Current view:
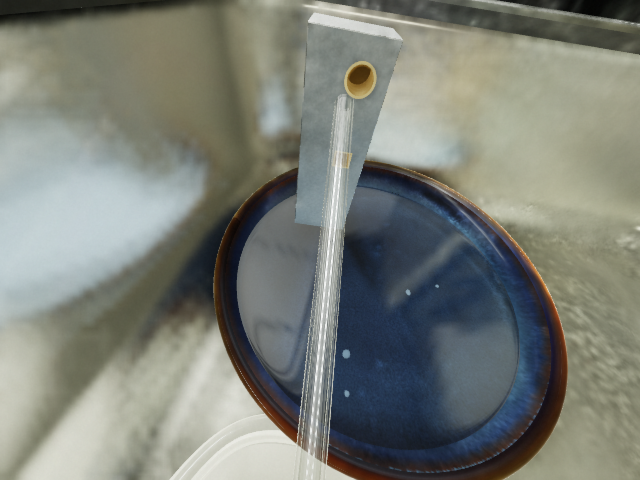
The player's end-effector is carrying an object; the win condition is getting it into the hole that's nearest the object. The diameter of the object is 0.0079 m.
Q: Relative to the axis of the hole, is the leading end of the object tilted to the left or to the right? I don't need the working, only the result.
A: Right
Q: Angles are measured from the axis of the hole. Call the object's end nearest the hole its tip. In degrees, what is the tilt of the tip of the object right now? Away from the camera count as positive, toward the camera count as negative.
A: -21°
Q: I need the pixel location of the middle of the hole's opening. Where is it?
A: (360, 80)
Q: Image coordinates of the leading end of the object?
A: (344, 102)
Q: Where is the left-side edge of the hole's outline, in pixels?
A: (346, 83)
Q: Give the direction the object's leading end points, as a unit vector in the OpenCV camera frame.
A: [0.11, -0.95, 0.31]
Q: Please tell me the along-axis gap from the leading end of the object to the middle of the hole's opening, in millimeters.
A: 18.0 mm
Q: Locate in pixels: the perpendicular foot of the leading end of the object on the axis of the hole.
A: (362, 95)
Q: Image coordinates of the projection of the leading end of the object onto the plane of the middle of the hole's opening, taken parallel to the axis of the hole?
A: (344, 87)
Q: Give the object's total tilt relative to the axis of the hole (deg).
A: 22°
